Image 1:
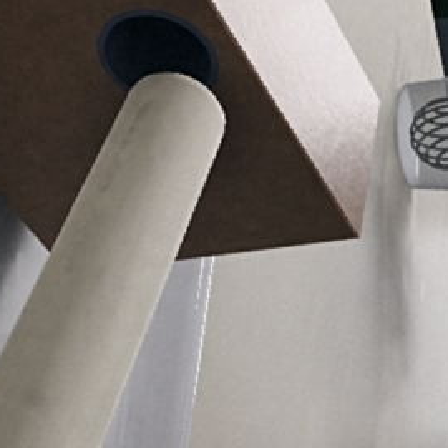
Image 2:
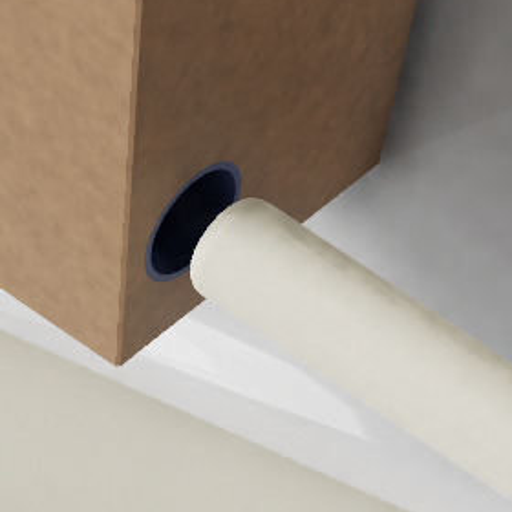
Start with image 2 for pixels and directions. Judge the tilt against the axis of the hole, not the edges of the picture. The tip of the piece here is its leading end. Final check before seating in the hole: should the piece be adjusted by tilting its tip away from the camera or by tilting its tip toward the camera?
It should be adjusted by tilting its tip 5° away from the camera.
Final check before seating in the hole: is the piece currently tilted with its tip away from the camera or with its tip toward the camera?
It is tilted with its tip 5° toward the camera.
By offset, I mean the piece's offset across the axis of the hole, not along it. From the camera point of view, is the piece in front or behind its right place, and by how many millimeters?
In front, 5.2 mm
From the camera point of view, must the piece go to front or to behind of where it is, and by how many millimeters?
To behind, 5.2 mm
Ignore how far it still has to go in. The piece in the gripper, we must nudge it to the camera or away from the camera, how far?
Away from the camera, 5.2 mm.
